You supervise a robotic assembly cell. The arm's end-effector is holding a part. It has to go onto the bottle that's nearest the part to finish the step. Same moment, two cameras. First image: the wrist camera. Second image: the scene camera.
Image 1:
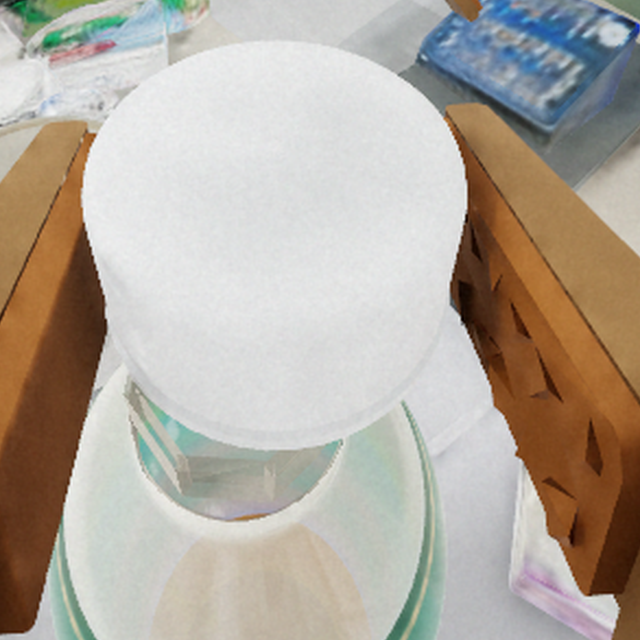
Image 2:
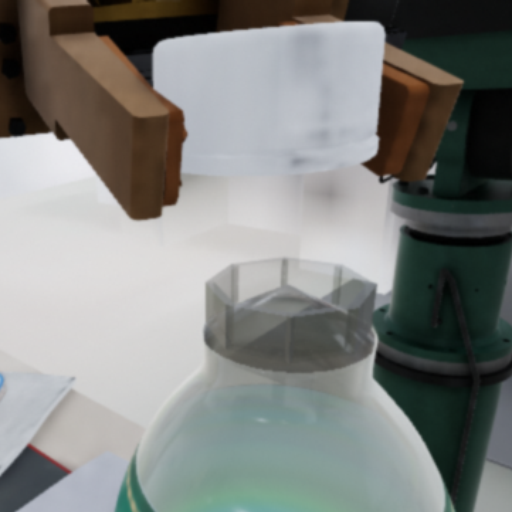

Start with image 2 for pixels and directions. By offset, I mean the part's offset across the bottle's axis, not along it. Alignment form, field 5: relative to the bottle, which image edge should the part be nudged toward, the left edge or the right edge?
Right edge
